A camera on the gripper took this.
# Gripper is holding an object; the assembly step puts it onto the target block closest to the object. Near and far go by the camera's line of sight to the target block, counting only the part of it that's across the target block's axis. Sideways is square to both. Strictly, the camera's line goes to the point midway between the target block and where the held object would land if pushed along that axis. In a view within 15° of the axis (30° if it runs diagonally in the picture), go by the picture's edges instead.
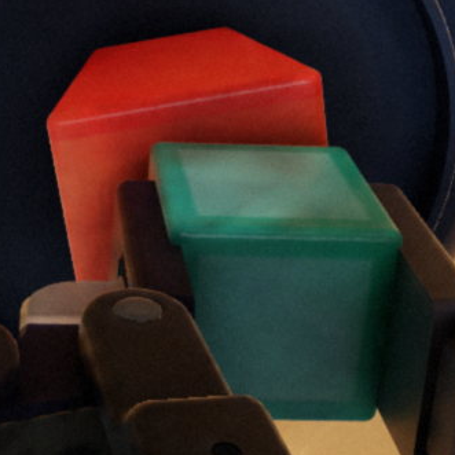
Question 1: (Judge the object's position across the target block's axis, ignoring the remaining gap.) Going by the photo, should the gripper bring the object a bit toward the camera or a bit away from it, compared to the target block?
A bit toward the camera, 3.1 mm.
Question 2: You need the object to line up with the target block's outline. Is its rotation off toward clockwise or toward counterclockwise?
It's off toward clockwise.
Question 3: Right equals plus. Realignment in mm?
-4.8 mm
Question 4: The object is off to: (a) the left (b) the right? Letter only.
b
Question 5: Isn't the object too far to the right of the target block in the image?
Yes
